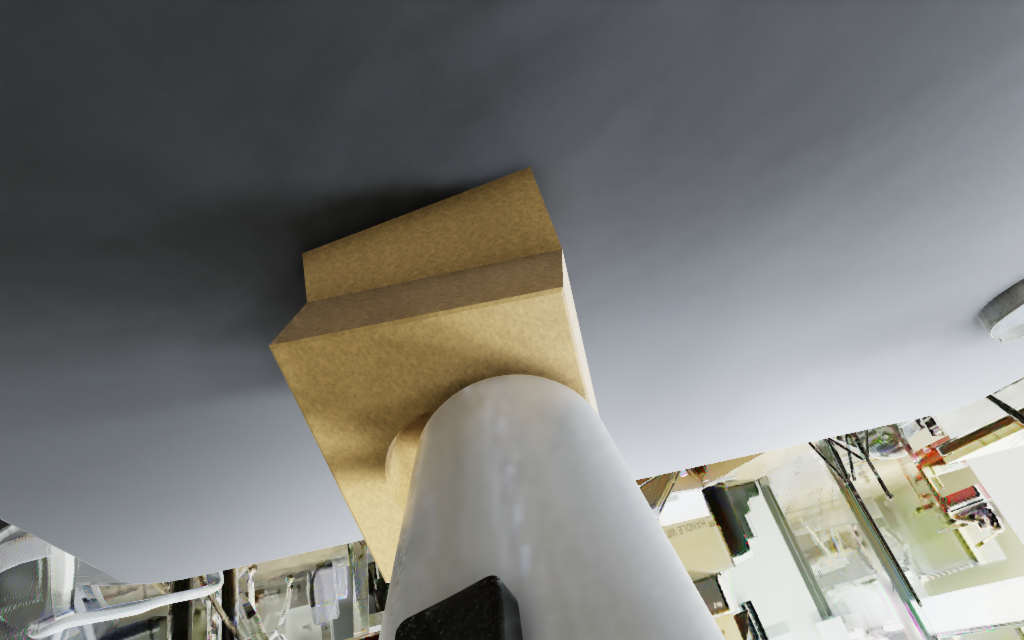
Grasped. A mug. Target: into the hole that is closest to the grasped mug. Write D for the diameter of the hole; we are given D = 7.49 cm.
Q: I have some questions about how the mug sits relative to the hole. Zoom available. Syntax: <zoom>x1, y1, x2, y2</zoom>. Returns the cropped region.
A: <zoom>210, 130, 720, 640</zoom>
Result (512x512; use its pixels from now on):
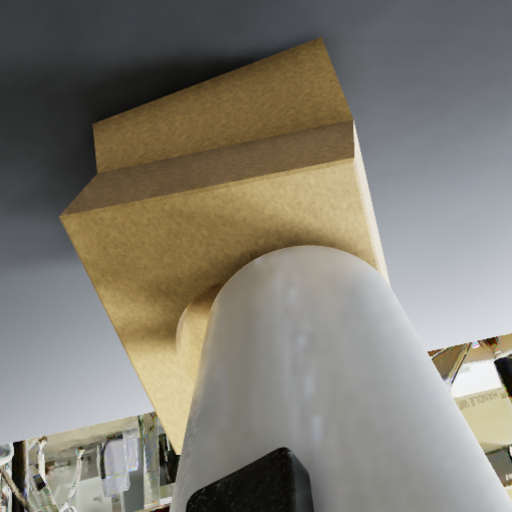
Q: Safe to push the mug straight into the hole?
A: Not yet. Tilt the mug's rear end 8 degrees left and 7 degrees away from the camera, pivoting on its leading end. Move the mug 13.1 mm left and 21.6 mm away from the camera. Then slide it straight in.
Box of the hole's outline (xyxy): [176, 274, 359, 416]
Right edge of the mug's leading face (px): (395, 333)
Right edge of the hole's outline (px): (358, 363)
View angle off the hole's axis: 43 degrees
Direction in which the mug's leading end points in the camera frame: [-0.09, -0.36, 0.93]
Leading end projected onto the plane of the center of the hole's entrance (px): (305, 313)
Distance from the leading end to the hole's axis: 25.3 mm
